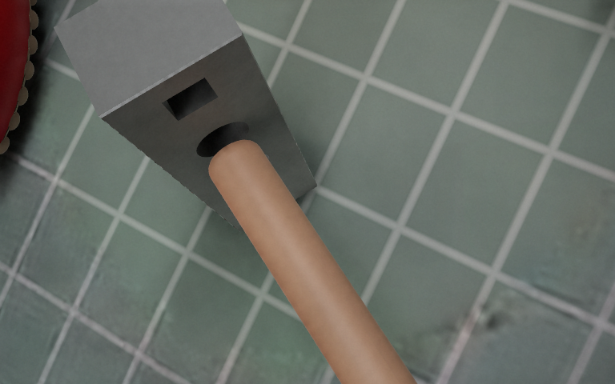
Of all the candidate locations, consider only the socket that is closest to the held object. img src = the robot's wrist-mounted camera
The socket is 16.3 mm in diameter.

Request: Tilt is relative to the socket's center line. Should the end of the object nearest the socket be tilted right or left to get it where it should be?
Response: right
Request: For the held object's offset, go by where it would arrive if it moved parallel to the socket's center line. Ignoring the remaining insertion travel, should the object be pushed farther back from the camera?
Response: Yes.
